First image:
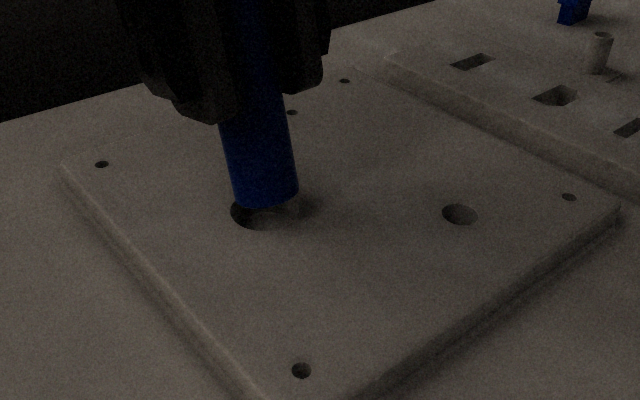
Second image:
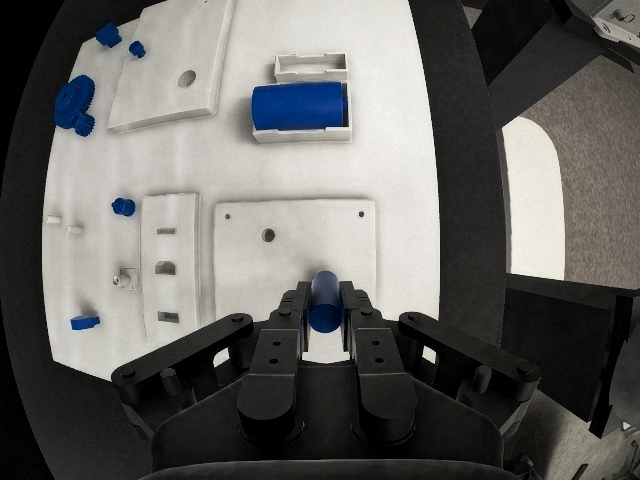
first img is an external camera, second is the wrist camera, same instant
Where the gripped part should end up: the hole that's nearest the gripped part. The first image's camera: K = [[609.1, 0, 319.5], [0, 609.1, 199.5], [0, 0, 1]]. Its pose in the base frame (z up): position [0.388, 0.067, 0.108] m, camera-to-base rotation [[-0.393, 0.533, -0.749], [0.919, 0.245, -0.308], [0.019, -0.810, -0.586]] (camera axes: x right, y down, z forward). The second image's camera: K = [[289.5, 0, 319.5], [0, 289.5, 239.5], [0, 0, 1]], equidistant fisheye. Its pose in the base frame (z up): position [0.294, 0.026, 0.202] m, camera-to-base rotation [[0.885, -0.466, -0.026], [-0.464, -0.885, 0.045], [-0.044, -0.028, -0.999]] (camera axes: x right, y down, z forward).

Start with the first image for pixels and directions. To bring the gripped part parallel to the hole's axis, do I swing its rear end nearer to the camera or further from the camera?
nearer
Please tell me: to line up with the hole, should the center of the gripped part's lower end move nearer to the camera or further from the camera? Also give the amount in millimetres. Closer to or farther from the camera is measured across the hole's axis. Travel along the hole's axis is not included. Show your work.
Leading end at (267,194), hole at (264,209)
Gap along the axis ≈ 5.7 mm
Pushed straight in, it lands at (268,212)
Its miss has a component of 3.9 px nearer to the camera
Scale that way ≈ 2.37 px/mm
Offset = 3.9 / 2.37 = 1.6 mm
=> 1.6 mm further
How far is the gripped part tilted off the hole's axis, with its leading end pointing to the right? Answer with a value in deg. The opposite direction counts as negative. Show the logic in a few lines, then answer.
Leading end at (267,194)
30 mm back along its center line: (242,75)
If it were straight, that would be at (263,82)
The difference has a component of 20.3 px to the left
At about 4.53 px/mm, that's 20.3 / 4.53 = 4.5 mm
Its rear end leans asin(4.5 / 30) = 9° that way, so its leading end points to the right
=> 9
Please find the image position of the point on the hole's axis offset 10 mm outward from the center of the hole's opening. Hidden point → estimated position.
(263,176)
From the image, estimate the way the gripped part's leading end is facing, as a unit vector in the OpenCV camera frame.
[0.15, 0.89, 0.43]
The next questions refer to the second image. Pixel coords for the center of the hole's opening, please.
(325,284)
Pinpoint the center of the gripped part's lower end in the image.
(325,282)
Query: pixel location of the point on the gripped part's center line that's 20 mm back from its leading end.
(325,295)
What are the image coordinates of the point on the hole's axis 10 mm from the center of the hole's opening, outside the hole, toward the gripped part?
(325,286)
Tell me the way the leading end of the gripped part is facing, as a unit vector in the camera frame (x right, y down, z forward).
[0.02, -0.21, 0.98]
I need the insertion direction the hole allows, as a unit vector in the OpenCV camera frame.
[0.04, 0.03, 1.00]
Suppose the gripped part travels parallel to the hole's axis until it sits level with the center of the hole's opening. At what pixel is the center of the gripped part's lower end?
(325,281)
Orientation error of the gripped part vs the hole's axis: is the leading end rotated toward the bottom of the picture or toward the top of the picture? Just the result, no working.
up
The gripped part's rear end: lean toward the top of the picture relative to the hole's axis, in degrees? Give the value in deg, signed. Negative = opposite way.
-14
